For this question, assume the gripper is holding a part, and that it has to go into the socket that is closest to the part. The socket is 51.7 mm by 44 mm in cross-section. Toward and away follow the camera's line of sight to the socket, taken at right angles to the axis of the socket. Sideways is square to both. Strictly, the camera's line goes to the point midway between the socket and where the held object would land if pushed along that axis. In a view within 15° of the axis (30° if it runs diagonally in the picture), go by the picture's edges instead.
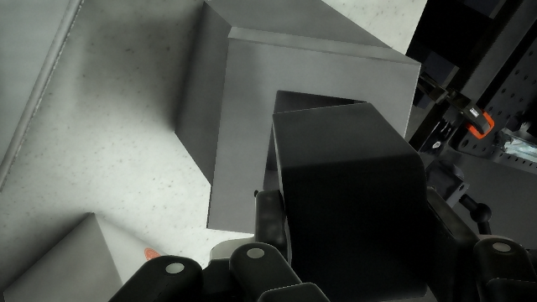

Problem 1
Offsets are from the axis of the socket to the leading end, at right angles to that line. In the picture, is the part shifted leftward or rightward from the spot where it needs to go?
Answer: It's shifted rightward.
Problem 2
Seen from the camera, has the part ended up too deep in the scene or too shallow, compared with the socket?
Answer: Too shallow
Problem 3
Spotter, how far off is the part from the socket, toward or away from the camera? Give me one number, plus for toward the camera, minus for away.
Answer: +5.7 mm
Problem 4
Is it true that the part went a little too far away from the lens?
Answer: No
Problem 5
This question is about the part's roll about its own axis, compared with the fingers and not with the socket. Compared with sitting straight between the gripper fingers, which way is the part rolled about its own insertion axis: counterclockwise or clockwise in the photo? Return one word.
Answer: counterclockwise
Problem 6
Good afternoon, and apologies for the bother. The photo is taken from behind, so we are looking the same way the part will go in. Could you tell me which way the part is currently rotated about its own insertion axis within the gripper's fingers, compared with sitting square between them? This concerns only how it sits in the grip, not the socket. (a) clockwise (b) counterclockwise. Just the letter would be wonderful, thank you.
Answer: b
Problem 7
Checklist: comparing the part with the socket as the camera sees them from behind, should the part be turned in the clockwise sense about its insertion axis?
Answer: Yes
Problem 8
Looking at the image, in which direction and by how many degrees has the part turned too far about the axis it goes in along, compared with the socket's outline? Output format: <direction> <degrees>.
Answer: counterclockwise 14
